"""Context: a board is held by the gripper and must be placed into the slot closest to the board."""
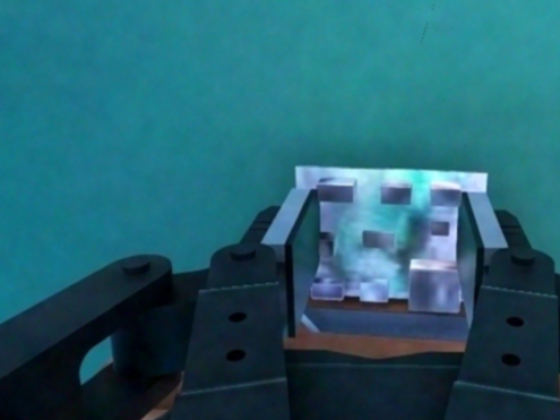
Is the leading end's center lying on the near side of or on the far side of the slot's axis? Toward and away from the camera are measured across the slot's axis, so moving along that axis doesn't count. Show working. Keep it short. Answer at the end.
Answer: Leading end at [388, 303], slot at [401, 324]
Gap along the axis ≈ 1.8 mm
Pushed straight in, it lands at [387, 309]
Its miss has a component of 14.8 px to the far side
Scale that way ≈ 1.88 px/mm
Offset = 14.8 / 1.88 = 7.9 mm
Answer: Far side

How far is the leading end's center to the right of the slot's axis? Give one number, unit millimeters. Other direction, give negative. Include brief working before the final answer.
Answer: Leading end at [388, 303], slot at [401, 324]
Gap along the axis ≈ 1.8 mm
Pushed straight in, it lands at [387, 309]
Its miss has a component of 13.6 px left
Scale that way ≈ 3.62 px/mm
Offset = 13.6 / 3.62 = 3.8 mm
Answer: -3.8

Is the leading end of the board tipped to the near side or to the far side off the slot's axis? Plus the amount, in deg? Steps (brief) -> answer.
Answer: If it were straight, the board would be seen about 61° from end-on
It's seen about 61° from end-on
Its back end leans 61 - 61 = 0°
Answer: 0 deg

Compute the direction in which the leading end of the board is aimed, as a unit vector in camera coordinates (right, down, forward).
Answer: [-0.02, 0.97, 0.24]

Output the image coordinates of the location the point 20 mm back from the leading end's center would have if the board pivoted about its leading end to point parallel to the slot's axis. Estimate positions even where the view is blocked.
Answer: [389, 237]
